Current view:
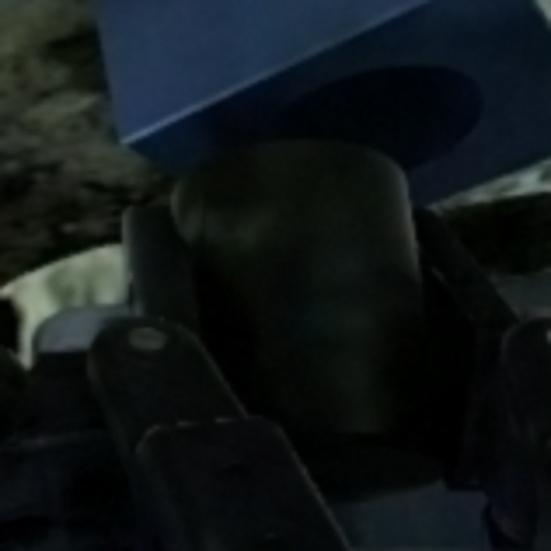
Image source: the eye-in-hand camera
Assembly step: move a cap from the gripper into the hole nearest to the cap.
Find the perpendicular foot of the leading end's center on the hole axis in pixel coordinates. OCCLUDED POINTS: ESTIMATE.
(384, 180)
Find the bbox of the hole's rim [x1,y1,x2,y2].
[255, 65, 485, 188]
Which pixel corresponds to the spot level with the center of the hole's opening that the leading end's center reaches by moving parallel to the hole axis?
(274, 146)
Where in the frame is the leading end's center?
(286, 195)
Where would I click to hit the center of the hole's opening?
(368, 131)
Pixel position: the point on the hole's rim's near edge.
(356, 74)
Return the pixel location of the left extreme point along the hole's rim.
(257, 161)
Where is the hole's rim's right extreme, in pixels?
(485, 100)
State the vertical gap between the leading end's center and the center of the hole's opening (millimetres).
7.7 mm
